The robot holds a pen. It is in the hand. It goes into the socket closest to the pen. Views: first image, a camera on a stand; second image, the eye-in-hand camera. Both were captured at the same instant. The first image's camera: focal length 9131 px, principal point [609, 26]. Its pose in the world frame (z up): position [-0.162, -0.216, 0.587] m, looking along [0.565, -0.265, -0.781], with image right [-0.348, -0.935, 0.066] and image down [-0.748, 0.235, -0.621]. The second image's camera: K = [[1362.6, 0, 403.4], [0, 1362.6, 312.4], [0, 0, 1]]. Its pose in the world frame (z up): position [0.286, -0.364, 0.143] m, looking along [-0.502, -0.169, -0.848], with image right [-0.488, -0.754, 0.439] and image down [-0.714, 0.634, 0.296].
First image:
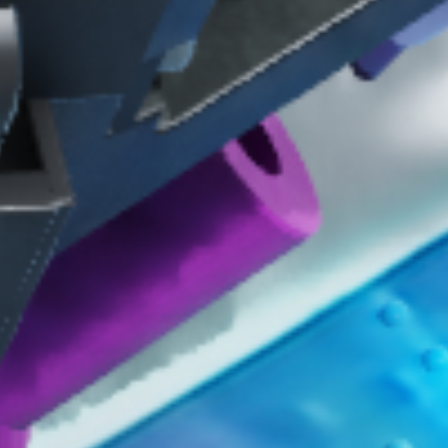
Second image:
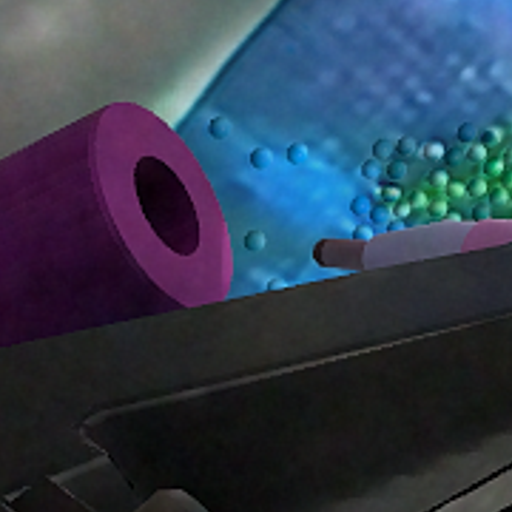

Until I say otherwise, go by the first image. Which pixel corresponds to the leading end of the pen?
[361, 69]
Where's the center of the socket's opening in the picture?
[243, 124]
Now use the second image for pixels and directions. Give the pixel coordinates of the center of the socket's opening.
[167, 205]
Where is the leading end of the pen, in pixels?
[320, 252]
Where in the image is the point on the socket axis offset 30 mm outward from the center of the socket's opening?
[466, 64]
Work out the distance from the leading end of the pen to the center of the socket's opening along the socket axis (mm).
13
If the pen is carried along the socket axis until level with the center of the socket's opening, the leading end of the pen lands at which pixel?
[197, 306]
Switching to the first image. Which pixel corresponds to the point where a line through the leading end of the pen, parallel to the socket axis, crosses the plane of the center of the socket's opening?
[228, 159]
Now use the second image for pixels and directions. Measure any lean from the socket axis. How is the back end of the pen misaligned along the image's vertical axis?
Tilted down
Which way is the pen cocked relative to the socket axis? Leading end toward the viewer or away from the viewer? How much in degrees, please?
22 degrees away
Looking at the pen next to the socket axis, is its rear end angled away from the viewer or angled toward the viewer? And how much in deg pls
22 degrees toward
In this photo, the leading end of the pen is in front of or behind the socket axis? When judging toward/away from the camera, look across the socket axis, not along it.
In front
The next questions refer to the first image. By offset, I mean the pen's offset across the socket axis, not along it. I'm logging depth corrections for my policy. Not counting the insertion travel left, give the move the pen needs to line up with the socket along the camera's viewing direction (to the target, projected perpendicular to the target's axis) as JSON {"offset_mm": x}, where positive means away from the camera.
{"offset_mm": 9}
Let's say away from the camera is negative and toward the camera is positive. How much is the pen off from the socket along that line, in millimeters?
+9 mm
